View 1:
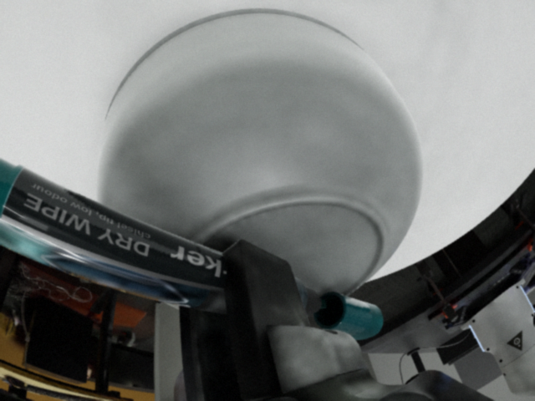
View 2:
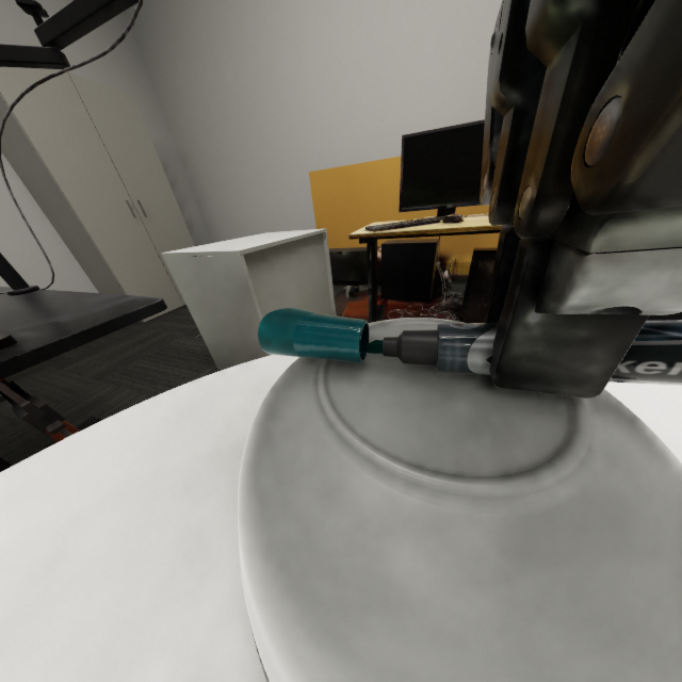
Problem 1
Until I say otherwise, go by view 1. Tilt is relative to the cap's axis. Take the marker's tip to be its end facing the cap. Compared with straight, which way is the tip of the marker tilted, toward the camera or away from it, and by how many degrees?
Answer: Away from the camera, 5°
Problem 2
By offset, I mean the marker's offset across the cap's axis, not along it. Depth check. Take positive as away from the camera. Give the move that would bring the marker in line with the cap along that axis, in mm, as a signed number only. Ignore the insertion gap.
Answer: -3.3
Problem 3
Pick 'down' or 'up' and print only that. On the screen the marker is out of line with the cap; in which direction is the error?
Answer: up
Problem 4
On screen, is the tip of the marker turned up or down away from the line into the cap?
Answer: up
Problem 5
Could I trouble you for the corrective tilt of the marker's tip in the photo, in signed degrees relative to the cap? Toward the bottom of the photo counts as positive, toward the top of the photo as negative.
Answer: +5°
